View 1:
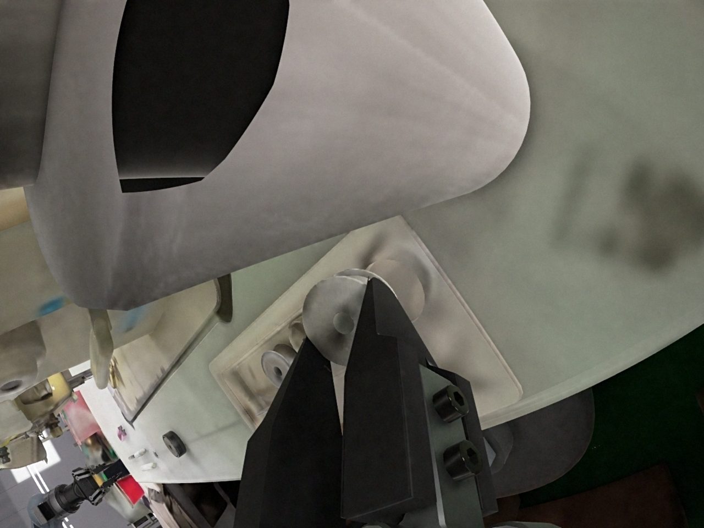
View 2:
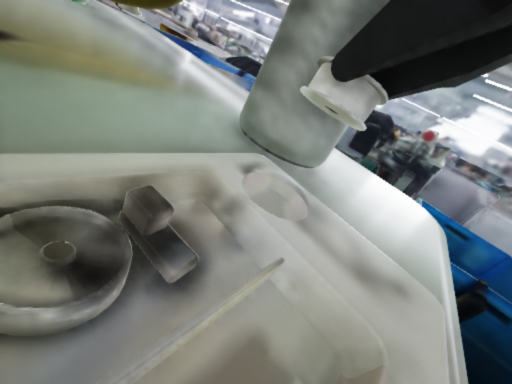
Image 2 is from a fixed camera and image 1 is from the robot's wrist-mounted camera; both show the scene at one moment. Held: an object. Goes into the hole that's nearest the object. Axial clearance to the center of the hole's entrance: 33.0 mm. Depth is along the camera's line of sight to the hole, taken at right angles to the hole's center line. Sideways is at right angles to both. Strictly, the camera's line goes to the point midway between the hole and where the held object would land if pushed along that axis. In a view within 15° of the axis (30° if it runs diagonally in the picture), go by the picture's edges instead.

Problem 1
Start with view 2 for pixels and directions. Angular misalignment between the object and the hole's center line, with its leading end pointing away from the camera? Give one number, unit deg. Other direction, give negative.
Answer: -9
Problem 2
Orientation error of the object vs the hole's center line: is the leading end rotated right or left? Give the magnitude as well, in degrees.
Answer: Left, 3°
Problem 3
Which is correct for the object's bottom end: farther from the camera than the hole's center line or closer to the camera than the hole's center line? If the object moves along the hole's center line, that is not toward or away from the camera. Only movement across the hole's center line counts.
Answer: Farther
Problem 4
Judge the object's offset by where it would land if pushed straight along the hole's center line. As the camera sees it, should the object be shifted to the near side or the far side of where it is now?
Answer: the near side
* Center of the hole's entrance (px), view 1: [390, 294]
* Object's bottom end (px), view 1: [359, 311]
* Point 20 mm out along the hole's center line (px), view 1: [364, 315]
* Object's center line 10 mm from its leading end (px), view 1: [344, 322]
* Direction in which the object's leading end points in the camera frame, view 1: [0.41, -0.18, 0.89]
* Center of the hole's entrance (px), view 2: [275, 194]
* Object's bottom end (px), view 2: [331, 110]
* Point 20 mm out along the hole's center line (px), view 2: [303, 147]
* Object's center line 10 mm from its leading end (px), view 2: [350, 82]
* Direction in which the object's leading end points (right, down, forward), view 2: [-0.52, 0.79, 0.33]
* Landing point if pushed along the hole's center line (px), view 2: [284, 186]
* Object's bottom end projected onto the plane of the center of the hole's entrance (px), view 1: [404, 276]
